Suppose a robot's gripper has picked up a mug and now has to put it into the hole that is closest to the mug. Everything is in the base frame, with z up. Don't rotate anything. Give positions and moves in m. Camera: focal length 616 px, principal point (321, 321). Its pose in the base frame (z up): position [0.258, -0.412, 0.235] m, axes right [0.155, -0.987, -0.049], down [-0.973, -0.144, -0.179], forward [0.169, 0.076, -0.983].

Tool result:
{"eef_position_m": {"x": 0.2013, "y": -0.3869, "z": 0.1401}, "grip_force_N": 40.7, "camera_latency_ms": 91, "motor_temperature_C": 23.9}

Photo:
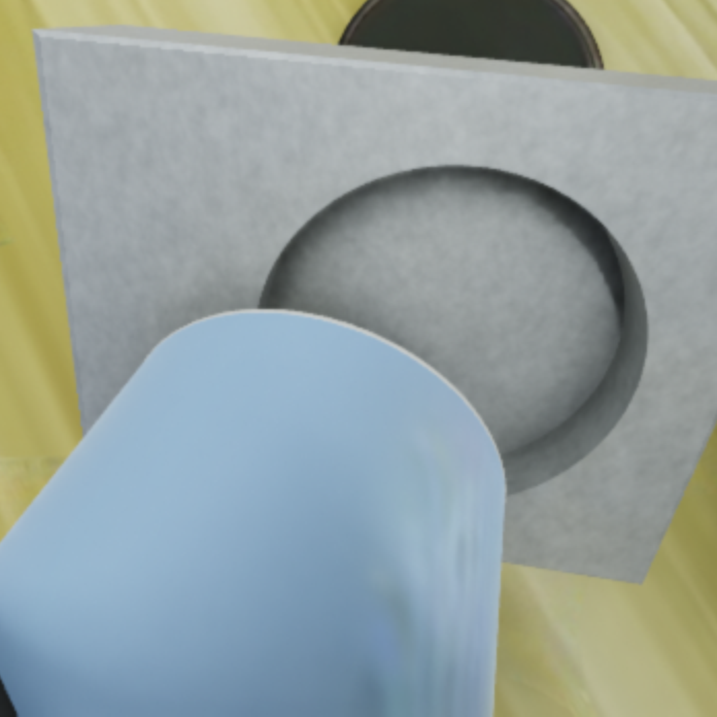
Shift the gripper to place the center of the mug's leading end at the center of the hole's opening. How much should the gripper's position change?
{"x": 0.0268, "y": -0.0250, "z": 0.0013}

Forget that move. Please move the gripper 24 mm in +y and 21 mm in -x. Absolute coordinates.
{"x": 0.1803, "y": -0.3629, "z": 0.1401}

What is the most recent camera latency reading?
91 ms
